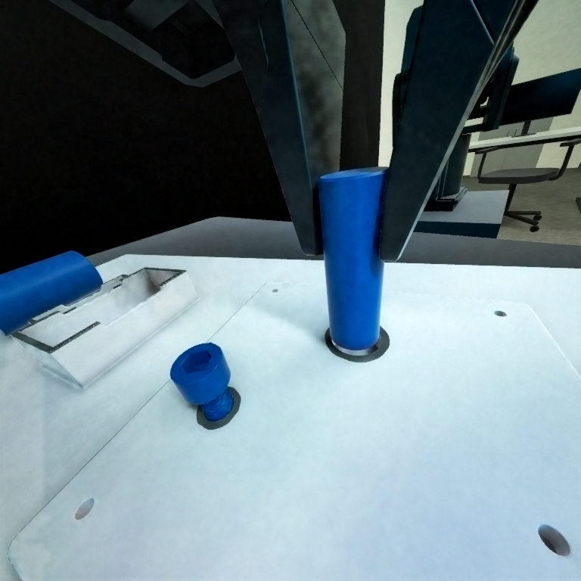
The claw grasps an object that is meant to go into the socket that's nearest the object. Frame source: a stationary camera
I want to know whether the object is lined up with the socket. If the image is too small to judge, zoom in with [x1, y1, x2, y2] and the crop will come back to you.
[220, 140, 480, 400]
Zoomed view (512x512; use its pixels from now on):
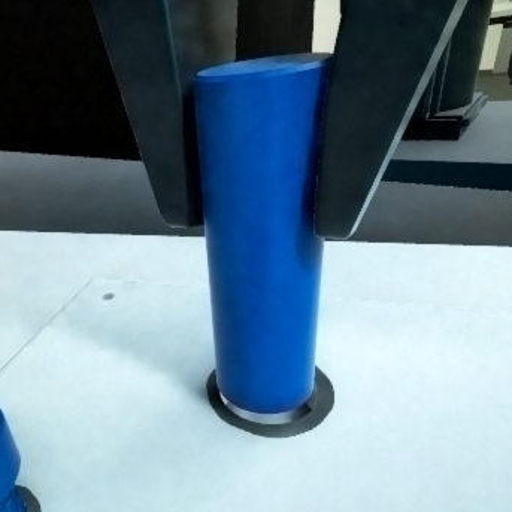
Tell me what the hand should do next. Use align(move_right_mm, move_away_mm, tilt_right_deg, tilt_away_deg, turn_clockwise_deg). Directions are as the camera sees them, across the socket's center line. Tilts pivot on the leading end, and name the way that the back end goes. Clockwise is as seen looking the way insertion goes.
align(0.6, 1.7, 0, 0, 0)
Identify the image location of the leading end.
(263, 381)
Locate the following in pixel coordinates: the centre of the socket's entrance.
(267, 387)
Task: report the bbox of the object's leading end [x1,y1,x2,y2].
[217, 352, 313, 416]
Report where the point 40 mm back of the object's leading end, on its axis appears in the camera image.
(261, 146)
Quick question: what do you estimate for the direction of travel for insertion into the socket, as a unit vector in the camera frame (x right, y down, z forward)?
[0.16, 0.85, 0.51]
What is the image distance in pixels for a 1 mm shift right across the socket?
5.8
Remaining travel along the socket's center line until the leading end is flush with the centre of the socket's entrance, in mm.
3 mm
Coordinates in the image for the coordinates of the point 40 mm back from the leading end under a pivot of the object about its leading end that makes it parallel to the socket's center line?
(260, 146)
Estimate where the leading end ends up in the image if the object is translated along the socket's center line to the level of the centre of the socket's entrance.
(263, 394)
